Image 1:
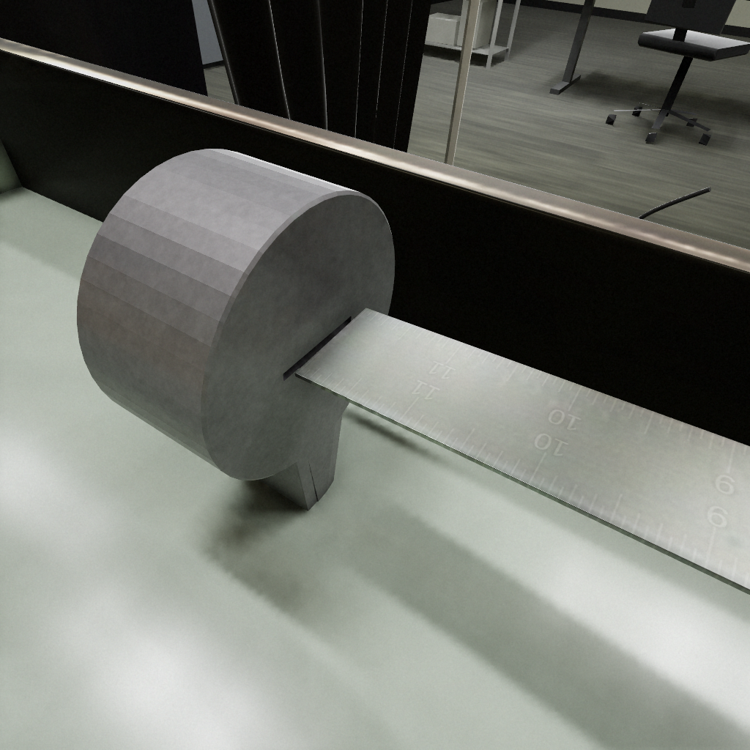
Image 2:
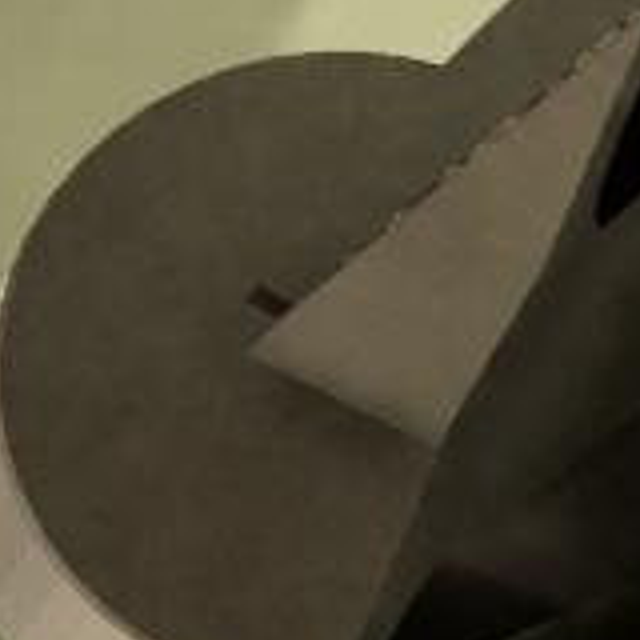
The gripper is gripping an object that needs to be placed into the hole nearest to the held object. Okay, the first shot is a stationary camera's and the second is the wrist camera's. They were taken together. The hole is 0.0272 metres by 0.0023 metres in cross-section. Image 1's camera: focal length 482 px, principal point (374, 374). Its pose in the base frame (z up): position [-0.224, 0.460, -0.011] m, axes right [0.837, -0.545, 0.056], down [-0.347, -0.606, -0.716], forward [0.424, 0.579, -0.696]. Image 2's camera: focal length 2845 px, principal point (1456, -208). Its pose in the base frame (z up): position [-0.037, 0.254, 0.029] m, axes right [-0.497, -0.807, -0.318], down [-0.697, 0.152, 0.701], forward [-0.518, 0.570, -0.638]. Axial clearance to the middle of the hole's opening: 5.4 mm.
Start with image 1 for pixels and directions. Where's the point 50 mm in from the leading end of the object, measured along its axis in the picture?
(548, 429)

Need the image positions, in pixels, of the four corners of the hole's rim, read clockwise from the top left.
(282, 374), (351, 315), (351, 322), (283, 381)

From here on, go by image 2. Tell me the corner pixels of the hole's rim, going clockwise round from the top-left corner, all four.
(258, 283), (472, 415), (461, 432), (245, 300)

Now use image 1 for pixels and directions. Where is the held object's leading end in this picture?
(332, 339)

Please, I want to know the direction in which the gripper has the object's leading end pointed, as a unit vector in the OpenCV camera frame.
[-0.82, -0.35, 0.46]

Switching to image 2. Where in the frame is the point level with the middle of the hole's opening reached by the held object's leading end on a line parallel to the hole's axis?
(345, 416)

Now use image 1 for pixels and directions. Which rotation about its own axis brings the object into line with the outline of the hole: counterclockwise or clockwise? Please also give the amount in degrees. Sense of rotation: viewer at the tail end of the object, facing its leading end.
clockwise, 5.8°

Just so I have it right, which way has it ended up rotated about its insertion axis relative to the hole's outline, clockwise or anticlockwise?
Anticlockwise

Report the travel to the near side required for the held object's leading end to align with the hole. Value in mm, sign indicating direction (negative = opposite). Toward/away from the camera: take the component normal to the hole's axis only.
-6.0

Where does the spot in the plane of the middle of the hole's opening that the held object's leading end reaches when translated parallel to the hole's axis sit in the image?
(313, 330)

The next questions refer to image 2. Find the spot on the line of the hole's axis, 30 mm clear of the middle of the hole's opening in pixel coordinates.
(431, 275)

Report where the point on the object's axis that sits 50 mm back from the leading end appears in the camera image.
(478, 321)

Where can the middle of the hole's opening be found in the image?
(360, 358)

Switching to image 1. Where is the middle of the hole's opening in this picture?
(319, 346)

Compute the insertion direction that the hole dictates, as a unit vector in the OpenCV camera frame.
[-0.85, -0.40, 0.35]

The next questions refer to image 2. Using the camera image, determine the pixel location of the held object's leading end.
(357, 402)

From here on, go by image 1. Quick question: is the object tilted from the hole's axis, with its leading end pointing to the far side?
yes

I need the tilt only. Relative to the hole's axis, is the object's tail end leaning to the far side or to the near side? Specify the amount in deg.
near side, 6.7°

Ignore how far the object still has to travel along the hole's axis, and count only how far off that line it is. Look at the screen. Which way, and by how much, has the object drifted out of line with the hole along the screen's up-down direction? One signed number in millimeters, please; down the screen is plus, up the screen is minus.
-2.7 mm

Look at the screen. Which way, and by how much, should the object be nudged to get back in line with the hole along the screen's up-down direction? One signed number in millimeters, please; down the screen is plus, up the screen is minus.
+2.7 mm

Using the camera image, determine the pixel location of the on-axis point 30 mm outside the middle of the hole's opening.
(429, 398)

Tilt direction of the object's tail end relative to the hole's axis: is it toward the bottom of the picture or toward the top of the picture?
up

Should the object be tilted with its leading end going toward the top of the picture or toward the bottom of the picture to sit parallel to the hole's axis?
up
